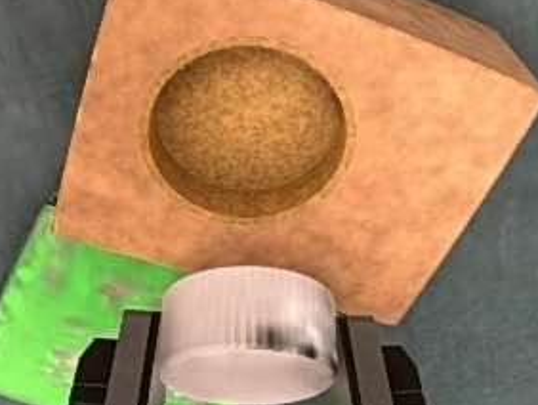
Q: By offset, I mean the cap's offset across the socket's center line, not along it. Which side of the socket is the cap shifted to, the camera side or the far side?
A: The far side, 23.5 mm.
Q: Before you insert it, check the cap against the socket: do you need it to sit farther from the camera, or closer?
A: Closer
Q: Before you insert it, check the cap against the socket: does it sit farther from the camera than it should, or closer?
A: Farther
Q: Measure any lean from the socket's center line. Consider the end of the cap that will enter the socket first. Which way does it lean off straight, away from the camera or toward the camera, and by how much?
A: Toward the camera, 20°
